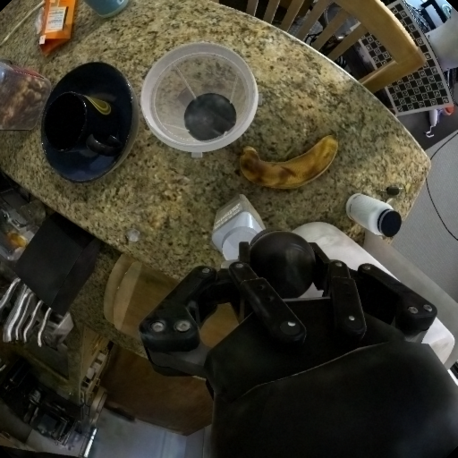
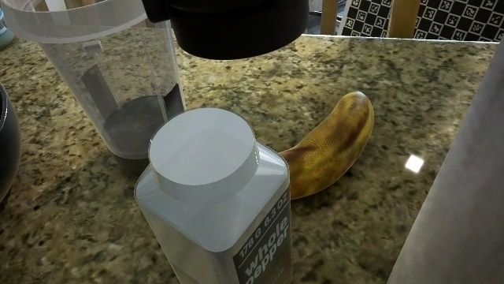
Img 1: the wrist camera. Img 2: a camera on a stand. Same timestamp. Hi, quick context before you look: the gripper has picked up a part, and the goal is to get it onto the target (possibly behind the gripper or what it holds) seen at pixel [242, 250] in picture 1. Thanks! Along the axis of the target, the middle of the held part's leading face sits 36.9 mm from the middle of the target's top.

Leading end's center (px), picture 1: (274, 254)
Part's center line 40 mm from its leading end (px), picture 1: (284, 274)
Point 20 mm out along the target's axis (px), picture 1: (244, 259)
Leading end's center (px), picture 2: (242, 26)
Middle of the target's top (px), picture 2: (200, 141)
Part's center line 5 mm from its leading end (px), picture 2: (240, 13)
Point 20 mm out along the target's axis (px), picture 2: (190, 102)
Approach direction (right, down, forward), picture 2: [0.08, 0.68, 0.73]
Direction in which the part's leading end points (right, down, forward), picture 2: [0.14, 0.74, 0.65]
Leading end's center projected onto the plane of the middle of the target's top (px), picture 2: (251, 105)
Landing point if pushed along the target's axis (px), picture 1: (267, 238)

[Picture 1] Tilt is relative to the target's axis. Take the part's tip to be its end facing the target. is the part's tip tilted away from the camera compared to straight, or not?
yes

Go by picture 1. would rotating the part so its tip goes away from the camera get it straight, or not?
no

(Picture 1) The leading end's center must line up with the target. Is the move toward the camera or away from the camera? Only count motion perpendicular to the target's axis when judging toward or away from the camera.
Away

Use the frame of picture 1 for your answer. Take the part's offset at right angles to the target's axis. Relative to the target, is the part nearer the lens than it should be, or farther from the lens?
Nearer
